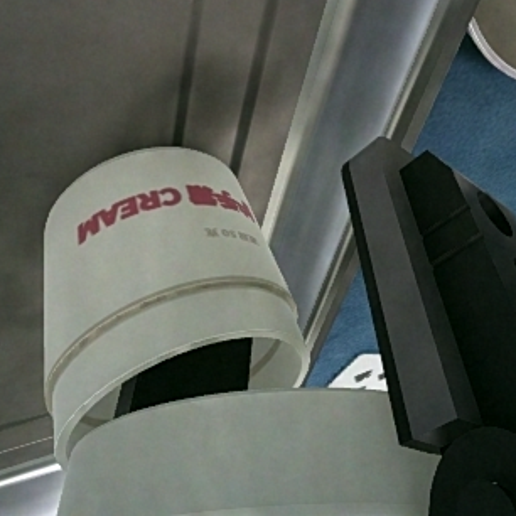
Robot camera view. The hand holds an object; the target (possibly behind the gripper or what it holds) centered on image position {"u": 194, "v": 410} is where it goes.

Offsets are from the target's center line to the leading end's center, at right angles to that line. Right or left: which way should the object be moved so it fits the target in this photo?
left
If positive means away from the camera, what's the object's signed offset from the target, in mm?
-23 mm
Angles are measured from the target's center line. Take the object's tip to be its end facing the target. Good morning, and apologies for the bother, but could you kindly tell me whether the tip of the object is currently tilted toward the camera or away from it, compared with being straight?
Toward
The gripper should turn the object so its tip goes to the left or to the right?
So the tip goes to the left.
